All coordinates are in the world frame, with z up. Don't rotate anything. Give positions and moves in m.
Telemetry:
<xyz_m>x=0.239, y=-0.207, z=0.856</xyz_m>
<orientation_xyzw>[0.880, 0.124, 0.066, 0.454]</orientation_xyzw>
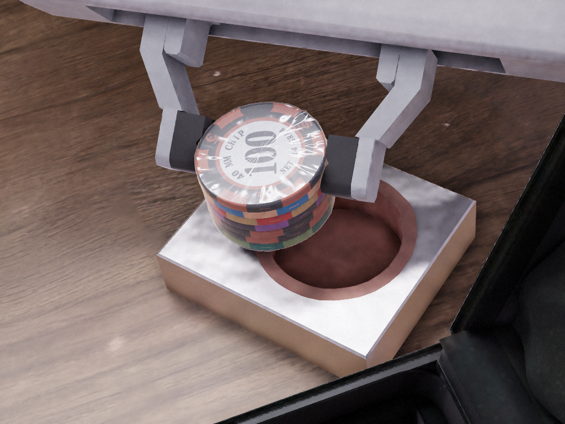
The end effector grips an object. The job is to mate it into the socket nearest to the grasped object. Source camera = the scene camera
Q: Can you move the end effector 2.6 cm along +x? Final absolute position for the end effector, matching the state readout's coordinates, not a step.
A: x=0.265, y=-0.207, z=0.856
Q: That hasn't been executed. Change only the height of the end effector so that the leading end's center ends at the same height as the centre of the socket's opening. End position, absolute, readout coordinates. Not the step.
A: x=0.239, y=-0.207, z=0.847
